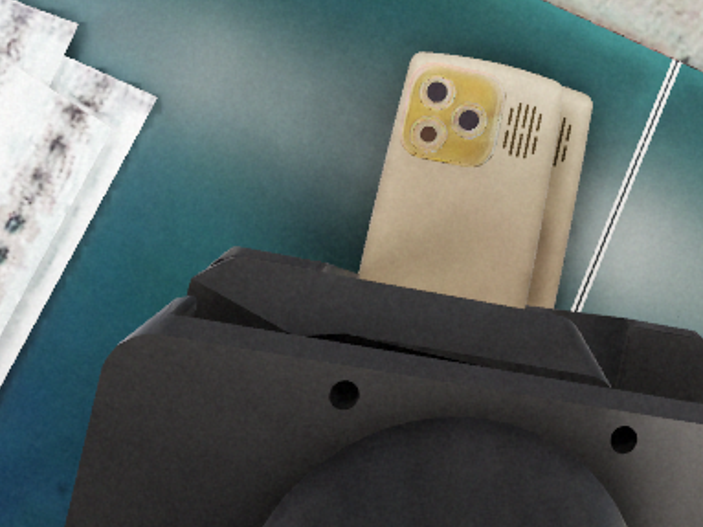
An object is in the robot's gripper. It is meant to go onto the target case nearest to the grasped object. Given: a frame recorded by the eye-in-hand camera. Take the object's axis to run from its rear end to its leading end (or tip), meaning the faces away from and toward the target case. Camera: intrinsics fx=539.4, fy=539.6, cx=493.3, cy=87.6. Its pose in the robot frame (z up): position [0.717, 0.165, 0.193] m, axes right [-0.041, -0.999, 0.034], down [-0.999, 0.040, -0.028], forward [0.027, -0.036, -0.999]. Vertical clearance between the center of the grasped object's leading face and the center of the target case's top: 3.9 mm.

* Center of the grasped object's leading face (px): (448, 265)
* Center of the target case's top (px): (482, 269)
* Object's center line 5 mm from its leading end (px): (448, 270)
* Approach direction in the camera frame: [-0.03, 0.03, 1.00]
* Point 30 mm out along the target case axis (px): (483, 302)
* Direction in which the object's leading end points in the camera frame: [-0.11, 0.02, 0.99]
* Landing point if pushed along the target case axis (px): (448, 261)
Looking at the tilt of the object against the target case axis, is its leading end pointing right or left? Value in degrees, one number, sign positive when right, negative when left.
-4
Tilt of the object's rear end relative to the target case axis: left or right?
Right
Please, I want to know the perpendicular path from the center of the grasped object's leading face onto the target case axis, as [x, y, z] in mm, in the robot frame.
[-3.3, -11.1, 0.0]
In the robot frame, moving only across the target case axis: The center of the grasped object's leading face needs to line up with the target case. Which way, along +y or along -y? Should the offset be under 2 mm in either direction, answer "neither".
-y
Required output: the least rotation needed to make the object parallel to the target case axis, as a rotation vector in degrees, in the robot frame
[-4, 1, 0]
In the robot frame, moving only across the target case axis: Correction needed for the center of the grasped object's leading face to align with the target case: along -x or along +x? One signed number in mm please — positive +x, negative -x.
-3.3
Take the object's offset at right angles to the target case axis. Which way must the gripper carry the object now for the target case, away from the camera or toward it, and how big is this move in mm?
Away from the camera, 2.2 mm.
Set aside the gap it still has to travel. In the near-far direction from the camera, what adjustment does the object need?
Move it farther from the camera.
